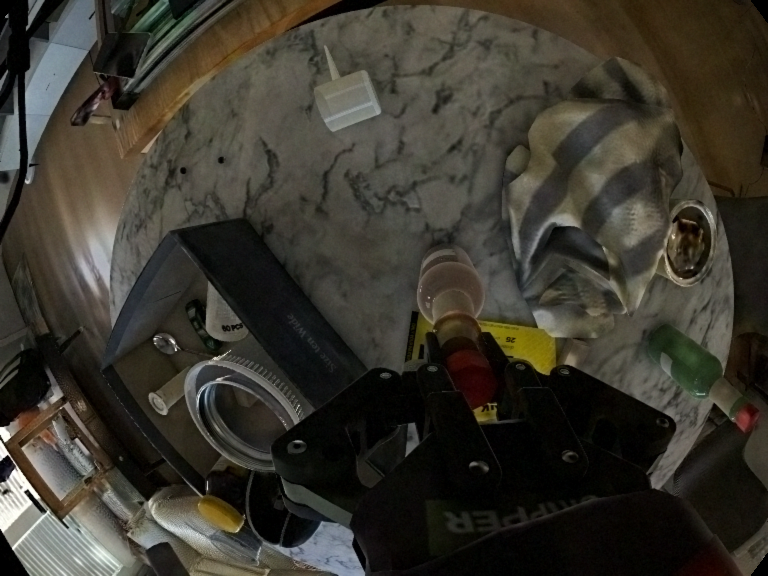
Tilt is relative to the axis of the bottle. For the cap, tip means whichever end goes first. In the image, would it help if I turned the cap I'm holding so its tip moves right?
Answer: Yes
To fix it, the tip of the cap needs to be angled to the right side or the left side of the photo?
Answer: It needs to be angled to the right side.
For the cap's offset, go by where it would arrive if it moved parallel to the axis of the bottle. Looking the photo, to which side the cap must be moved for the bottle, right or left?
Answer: Left
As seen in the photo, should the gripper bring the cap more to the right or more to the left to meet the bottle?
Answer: It should bring it more to the left.
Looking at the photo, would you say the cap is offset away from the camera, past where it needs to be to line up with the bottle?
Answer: Yes
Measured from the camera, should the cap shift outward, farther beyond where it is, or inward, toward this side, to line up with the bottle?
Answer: Inward
